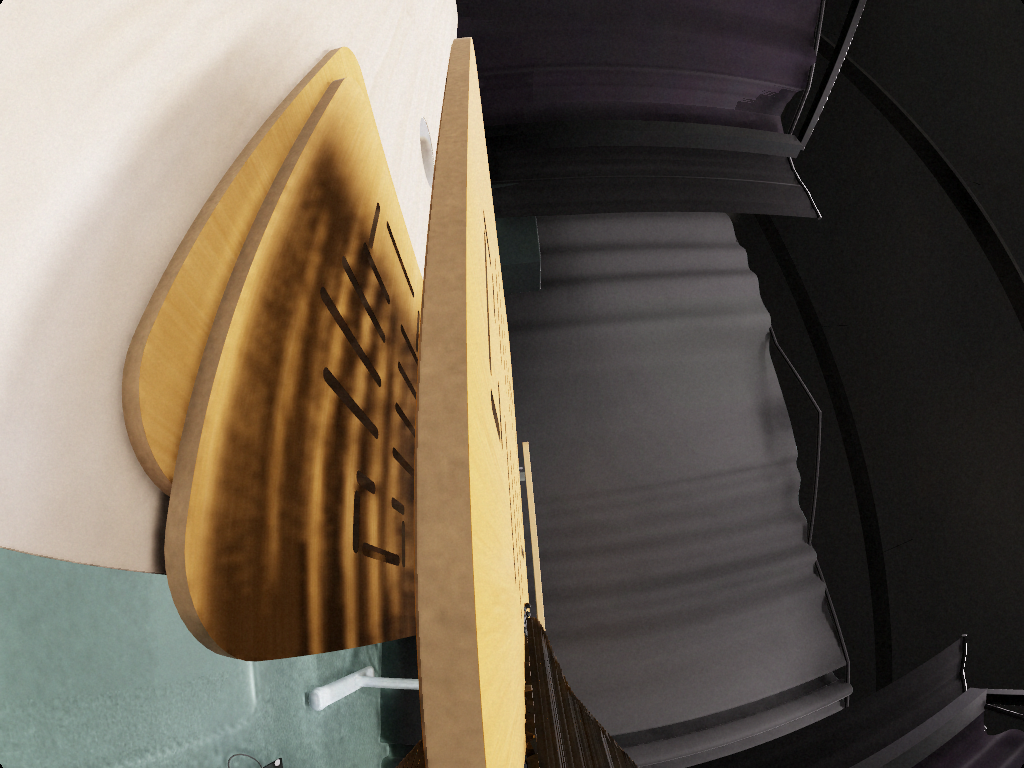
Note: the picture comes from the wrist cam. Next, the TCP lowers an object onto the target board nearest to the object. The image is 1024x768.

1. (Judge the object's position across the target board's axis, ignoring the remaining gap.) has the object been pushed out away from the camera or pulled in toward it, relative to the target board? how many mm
pulled in toward the camera, 17 mm
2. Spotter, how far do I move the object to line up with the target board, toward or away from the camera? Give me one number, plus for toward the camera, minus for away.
-17 mm
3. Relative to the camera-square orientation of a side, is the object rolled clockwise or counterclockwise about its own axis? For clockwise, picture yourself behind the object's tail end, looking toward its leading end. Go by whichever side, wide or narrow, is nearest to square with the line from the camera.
Clockwise
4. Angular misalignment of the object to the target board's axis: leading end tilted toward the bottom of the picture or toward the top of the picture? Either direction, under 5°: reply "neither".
neither
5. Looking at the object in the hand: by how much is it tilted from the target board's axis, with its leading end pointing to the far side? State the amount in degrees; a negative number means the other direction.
0
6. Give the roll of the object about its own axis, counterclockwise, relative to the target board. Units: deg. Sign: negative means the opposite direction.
0
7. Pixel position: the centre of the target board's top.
(388, 389)
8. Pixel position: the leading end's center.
(491, 422)
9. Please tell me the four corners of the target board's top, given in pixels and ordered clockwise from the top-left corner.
(354, 60), (440, 330), (444, 629), (178, 670)
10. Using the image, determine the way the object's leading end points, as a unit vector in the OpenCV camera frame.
[-1.00, 0.09, 0.02]
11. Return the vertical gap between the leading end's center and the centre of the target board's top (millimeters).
31
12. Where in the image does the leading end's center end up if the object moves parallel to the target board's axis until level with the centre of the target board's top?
(373, 431)
